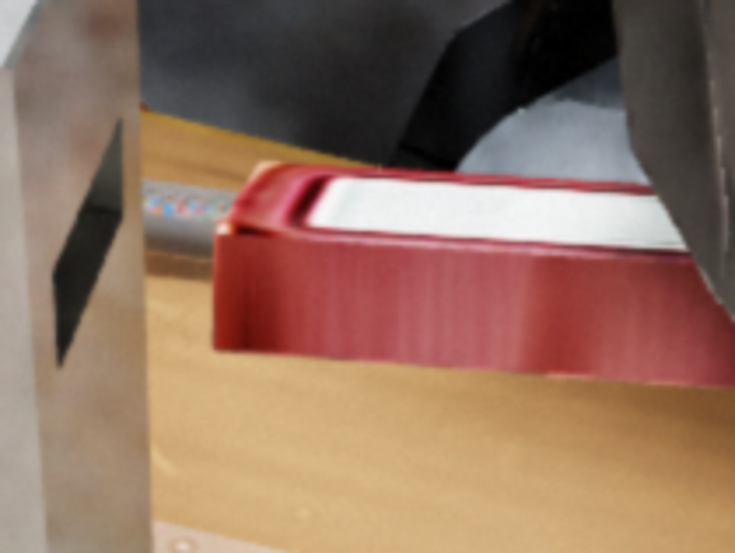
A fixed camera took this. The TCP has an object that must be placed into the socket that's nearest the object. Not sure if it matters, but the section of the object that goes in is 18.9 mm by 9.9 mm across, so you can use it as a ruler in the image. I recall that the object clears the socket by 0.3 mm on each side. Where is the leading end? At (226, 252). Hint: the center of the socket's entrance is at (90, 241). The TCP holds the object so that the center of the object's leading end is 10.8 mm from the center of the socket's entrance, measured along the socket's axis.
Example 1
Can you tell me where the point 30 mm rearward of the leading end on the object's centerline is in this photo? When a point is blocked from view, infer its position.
(609, 277)

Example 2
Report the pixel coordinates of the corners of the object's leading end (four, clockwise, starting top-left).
(254, 159), (254, 273), (196, 352), (195, 227)

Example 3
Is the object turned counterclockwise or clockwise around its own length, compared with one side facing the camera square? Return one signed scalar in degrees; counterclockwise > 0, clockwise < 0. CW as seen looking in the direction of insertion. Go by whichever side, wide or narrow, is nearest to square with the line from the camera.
19

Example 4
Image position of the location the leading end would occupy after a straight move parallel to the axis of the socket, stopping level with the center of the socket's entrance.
(92, 232)

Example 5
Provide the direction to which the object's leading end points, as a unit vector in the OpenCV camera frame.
[-0.99, -0.06, 0.14]

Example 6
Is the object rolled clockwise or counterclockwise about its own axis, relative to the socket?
Clockwise

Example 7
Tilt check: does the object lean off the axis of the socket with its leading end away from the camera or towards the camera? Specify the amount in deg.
Away, 4°

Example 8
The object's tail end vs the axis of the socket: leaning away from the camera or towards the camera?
Towards

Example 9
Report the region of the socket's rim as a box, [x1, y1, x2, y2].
[51, 114, 124, 374]

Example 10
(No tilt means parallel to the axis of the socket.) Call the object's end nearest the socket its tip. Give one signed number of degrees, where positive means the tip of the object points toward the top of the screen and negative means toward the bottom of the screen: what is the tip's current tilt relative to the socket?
-5

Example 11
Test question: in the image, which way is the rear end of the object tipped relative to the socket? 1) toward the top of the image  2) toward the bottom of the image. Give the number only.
1

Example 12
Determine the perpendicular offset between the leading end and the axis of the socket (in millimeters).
0.8 mm
